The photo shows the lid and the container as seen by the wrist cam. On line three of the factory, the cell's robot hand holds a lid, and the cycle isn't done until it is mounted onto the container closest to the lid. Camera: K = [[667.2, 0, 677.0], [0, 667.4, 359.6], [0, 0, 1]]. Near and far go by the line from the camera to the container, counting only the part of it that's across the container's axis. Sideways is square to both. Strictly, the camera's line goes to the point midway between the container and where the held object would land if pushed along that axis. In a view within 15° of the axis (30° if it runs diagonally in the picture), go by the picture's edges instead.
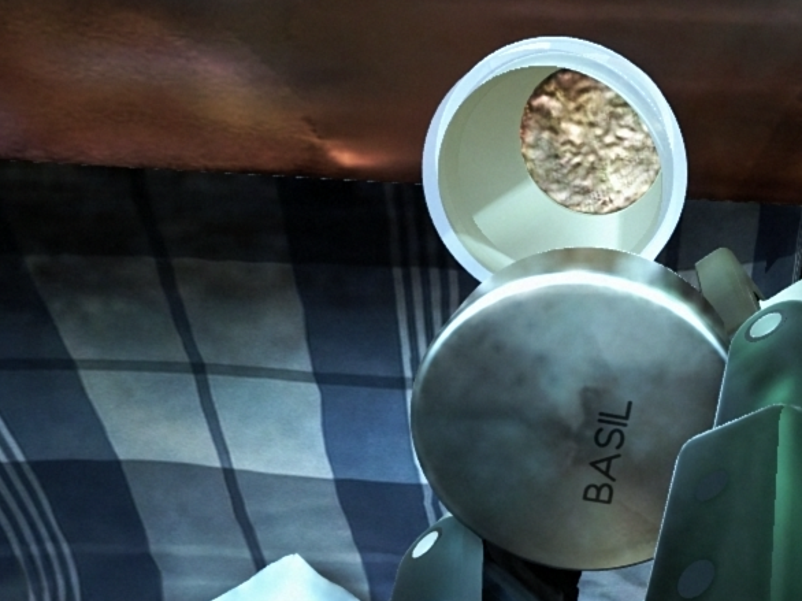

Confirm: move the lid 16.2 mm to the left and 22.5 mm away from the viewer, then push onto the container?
No. That move goes the wrong way. Move the lid 16.2 mm to the left and 22.5 mm toward the viewer. Then slide it straight on.

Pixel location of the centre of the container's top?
x=551, y=188

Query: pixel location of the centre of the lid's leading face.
x=592, y=392

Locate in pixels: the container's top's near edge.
x=594, y=59

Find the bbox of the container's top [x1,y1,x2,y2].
[424, 48, 677, 307]

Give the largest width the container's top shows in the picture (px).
266 px

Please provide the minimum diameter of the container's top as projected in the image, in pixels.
244 px

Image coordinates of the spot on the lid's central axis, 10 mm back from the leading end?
x=585, y=426

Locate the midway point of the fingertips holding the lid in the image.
x=640, y=358

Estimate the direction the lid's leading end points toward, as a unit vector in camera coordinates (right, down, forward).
[-0.03, -0.40, 0.92]

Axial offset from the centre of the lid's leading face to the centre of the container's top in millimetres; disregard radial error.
Unclear when looking along the axis: about 10 to 22 mm. A side view would help.

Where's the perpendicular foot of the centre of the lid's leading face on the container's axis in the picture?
x=534, y=207

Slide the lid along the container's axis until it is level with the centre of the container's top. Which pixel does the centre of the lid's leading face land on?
x=599, y=351
